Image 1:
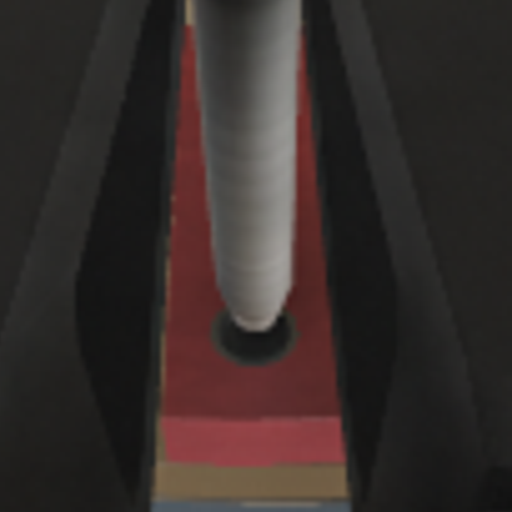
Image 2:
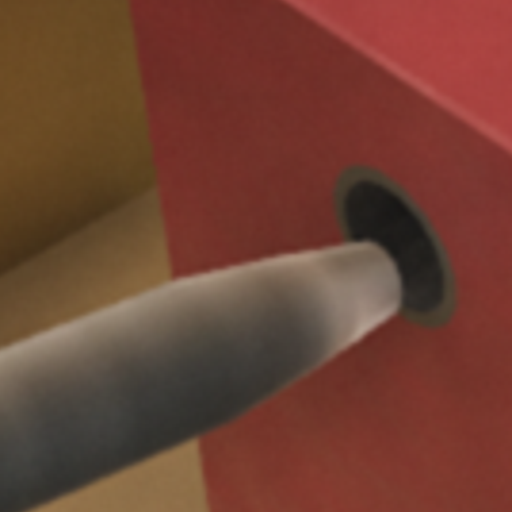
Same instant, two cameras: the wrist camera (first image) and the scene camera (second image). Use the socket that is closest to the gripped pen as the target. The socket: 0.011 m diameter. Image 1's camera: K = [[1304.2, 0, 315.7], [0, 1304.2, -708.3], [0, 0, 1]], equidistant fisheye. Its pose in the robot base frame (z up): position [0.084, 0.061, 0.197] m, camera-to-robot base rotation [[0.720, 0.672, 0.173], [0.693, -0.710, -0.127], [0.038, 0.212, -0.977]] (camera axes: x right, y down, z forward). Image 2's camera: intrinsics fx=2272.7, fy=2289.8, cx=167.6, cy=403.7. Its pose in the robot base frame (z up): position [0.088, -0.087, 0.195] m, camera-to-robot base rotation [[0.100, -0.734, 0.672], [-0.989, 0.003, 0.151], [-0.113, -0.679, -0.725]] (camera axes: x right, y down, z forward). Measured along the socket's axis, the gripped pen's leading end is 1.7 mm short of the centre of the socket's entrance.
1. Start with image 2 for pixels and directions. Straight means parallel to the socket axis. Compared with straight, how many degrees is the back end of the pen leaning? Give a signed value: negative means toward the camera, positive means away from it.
-10°

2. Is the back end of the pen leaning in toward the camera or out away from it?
toward

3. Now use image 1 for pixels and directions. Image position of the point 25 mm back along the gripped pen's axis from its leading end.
(253, 259)

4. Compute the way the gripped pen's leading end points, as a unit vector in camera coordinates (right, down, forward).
[-0.02, 0.91, 0.42]

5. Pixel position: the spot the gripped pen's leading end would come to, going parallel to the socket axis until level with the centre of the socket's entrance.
(255, 321)

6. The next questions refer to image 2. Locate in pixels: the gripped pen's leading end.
(376, 278)

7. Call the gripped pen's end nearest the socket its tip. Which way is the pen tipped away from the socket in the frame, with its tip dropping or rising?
dropping

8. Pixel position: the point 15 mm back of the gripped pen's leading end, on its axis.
(217, 345)

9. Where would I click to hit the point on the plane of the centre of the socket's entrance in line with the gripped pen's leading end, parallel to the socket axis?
(392, 267)

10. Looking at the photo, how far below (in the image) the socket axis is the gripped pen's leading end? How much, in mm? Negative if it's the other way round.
1.2

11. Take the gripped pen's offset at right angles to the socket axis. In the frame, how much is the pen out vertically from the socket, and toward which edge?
1.2 mm, toward the bottom edge

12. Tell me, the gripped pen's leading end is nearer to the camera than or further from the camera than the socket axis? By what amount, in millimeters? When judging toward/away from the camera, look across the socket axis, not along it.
1.9 mm further

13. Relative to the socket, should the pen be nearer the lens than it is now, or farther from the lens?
Nearer

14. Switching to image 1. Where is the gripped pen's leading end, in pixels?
(255, 315)

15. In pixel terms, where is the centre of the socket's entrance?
(254, 332)

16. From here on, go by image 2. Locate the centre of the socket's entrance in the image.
(393, 247)

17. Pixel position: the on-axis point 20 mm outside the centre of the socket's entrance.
(182, 384)
